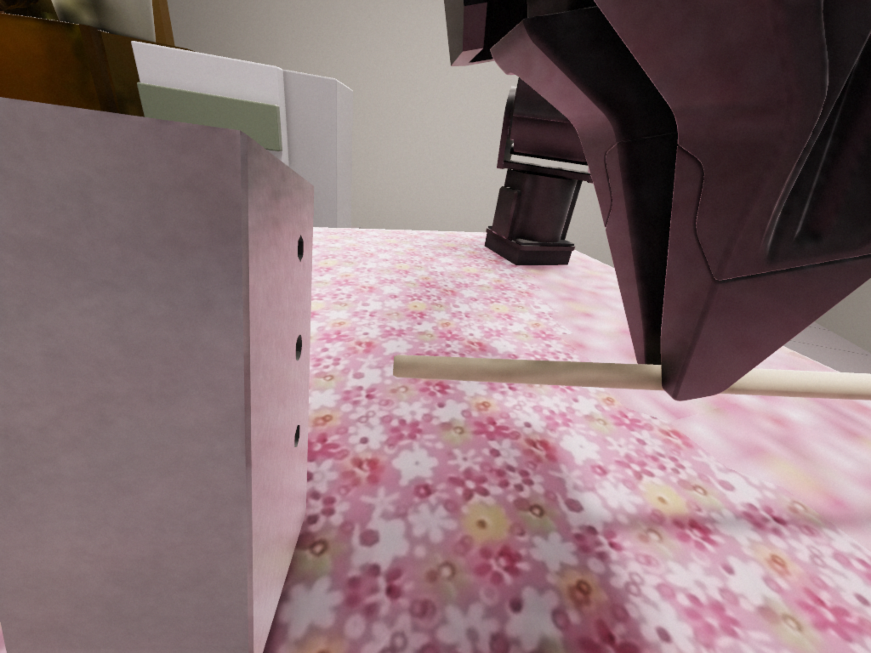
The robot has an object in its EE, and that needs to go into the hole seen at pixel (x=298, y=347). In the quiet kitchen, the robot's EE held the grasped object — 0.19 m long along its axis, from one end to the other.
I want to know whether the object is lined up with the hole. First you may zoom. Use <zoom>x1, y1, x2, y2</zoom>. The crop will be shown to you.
<zoom>180, 190, 540, 550</zoom>
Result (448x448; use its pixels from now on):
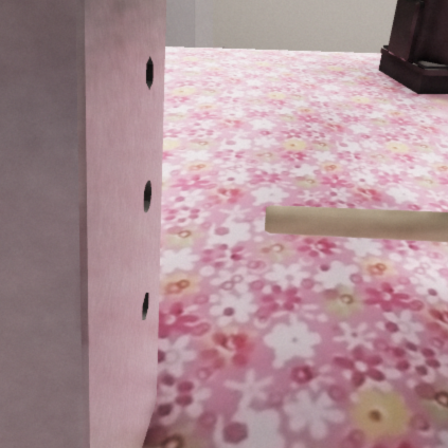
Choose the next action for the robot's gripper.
Move the object 2.6 mm toward the top of the picture and 6.9 mm further from the camera. Then guide it straight in.
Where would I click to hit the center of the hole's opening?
(147, 196)
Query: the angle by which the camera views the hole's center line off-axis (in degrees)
78°
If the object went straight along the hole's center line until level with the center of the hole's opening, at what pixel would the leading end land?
(135, 212)
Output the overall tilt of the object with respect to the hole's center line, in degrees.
1°
